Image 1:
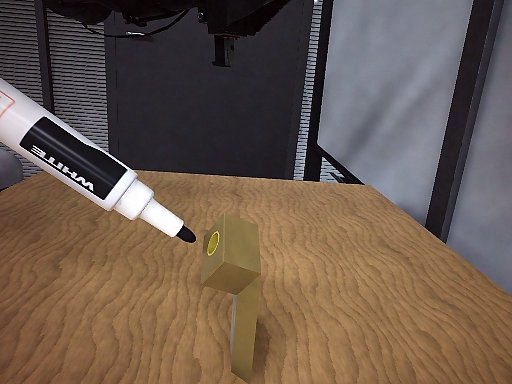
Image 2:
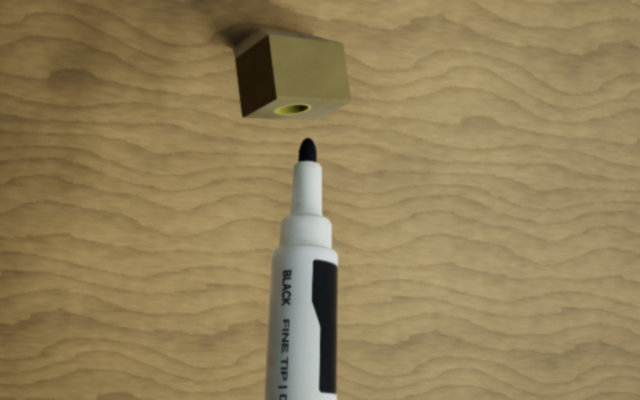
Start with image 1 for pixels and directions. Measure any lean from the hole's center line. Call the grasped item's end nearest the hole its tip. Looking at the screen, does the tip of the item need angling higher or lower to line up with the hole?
Higher
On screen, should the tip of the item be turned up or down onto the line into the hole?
up
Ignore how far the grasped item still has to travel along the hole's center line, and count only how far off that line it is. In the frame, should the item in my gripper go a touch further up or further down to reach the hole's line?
up
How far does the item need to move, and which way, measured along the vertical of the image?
1.2 mm toward the top
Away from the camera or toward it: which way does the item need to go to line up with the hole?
away
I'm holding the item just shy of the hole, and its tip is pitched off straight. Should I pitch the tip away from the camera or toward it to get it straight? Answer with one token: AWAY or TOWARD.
AWAY
